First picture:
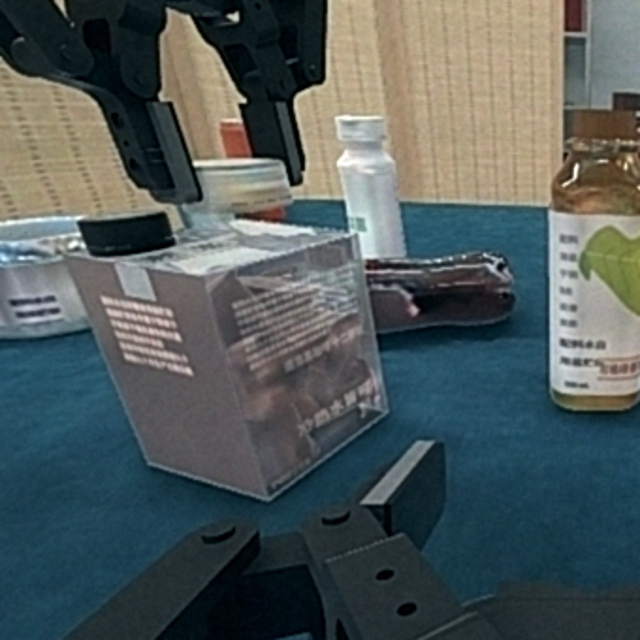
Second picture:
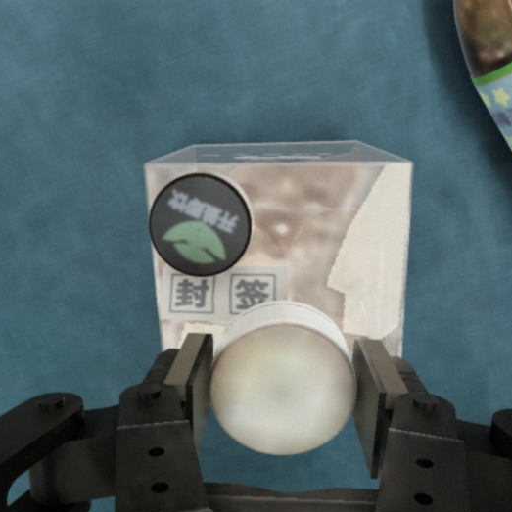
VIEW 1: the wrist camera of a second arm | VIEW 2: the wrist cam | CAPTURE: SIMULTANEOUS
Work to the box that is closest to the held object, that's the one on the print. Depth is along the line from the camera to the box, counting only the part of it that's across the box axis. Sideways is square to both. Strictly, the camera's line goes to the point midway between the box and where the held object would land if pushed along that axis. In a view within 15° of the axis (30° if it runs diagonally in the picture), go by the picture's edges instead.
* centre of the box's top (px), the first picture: (225, 241)
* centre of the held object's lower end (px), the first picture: (241, 205)
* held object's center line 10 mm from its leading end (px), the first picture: (235, 182)
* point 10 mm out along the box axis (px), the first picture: (219, 220)
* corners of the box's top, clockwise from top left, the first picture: (57, 252), (238, 217), (359, 232), (204, 276)
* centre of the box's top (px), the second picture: (280, 292)
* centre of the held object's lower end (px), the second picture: (281, 364)
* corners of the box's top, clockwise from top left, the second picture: (141, 163), (416, 155), (399, 403), (166, 407)
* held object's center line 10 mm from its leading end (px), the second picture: (282, 379)
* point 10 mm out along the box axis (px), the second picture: (281, 303)
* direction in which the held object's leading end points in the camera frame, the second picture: [0.02, -0.33, 0.94]
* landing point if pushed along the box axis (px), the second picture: (280, 340)
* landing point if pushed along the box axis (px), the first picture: (251, 245)
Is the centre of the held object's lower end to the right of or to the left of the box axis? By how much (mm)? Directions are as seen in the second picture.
1.1 mm left
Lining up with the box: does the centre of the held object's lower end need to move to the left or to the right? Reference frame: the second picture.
right
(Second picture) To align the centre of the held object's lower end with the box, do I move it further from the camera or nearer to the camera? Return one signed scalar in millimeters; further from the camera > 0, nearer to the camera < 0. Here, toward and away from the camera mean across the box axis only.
-16.7
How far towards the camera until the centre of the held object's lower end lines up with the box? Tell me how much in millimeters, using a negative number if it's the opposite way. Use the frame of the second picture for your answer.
+16.7
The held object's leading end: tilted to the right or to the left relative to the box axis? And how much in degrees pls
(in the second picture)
0 degrees
